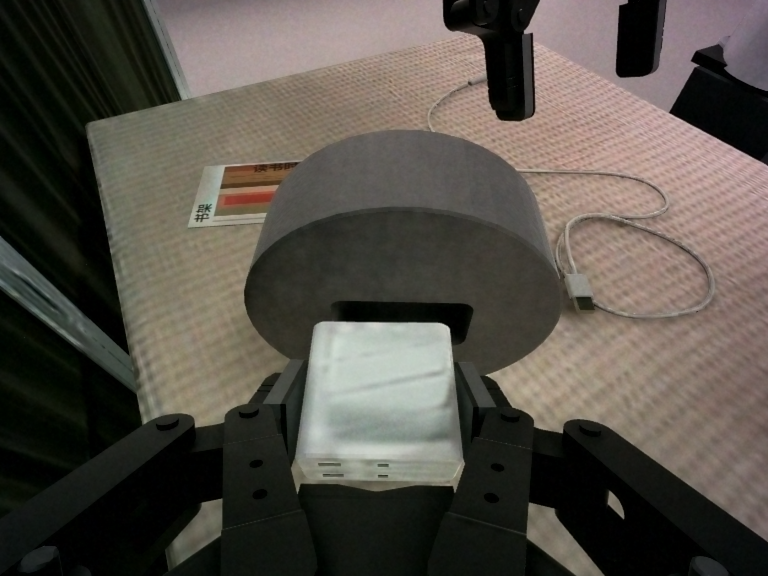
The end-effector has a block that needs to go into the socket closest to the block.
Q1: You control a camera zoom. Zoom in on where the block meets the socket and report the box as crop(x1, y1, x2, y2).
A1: crop(230, 210, 550, 530)
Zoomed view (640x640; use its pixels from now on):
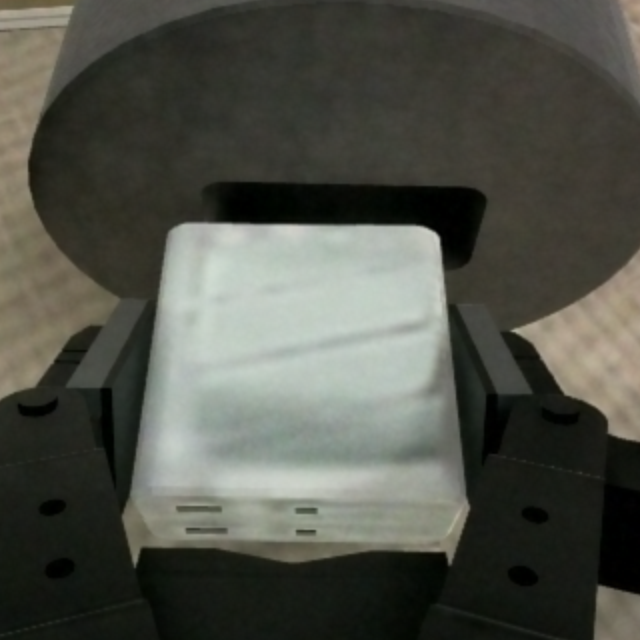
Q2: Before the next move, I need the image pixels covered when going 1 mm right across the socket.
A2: 4.8
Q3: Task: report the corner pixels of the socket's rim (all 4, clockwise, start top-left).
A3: [196, 180], [491, 187], [467, 271], [213, 265]
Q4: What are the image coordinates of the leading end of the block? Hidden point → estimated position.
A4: [303, 259]
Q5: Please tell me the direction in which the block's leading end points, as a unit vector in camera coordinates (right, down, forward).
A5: [0.01, -0.78, 0.63]
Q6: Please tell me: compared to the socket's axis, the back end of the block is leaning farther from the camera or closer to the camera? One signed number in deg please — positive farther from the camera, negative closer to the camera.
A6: -1
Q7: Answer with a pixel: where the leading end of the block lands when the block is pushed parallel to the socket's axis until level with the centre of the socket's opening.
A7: [305, 220]
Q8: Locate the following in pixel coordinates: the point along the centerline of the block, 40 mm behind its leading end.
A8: [299, 461]
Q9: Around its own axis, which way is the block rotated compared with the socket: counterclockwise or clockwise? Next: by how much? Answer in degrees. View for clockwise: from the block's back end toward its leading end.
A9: Clockwise, 1°
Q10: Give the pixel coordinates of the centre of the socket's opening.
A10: [341, 229]
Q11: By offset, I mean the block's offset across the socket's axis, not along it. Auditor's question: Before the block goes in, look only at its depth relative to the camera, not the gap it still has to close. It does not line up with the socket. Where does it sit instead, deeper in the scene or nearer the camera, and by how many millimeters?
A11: Nearer the camera, 3.1 mm
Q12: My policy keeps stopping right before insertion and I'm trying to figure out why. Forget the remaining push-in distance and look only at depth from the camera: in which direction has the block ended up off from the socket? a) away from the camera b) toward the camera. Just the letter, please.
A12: b
